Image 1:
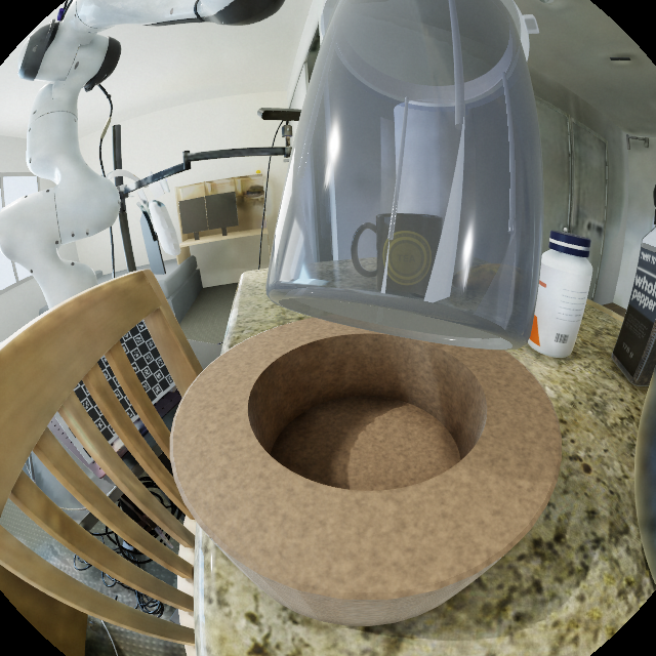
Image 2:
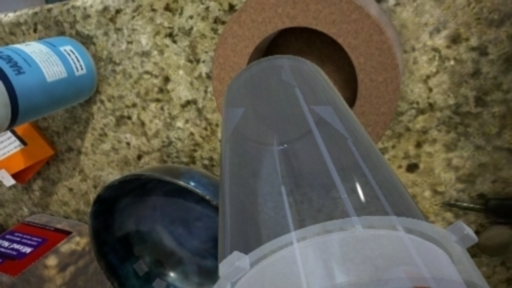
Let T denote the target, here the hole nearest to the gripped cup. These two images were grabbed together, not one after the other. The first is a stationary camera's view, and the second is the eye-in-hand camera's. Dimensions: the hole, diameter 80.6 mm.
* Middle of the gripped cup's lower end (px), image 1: (395, 328)
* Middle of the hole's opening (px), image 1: (368, 387)
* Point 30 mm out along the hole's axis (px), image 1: (369, 303)
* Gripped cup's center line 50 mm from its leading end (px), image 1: (417, 174)
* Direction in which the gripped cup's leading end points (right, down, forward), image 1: [-0.20, 0.98, -0.05]
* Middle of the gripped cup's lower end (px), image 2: (277, 104)
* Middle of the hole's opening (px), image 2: (298, 86)
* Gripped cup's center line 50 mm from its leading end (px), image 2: (292, 154)
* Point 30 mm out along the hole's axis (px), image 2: (286, 98)
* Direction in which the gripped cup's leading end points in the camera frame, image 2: [-0.13, -0.63, 0.77]
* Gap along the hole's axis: 25 mm
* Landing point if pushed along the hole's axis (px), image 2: (288, 93)
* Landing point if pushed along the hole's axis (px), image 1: (390, 399)

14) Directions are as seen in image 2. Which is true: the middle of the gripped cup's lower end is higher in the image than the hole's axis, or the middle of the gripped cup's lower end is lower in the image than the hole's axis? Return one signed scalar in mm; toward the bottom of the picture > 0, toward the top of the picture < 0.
+6

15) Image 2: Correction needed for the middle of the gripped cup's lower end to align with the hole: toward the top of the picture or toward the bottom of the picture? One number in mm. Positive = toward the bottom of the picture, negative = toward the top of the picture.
-6

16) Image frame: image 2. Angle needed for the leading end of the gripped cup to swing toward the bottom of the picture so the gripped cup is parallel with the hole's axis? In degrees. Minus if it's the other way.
+16.1

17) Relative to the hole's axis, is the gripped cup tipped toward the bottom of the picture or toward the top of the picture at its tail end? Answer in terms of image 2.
Down

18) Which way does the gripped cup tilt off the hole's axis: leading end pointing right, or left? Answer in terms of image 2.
Left

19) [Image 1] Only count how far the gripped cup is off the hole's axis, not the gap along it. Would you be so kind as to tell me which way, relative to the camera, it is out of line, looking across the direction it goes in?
Toward the camera

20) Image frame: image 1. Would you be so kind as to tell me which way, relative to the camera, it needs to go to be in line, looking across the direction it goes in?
Away from the camera
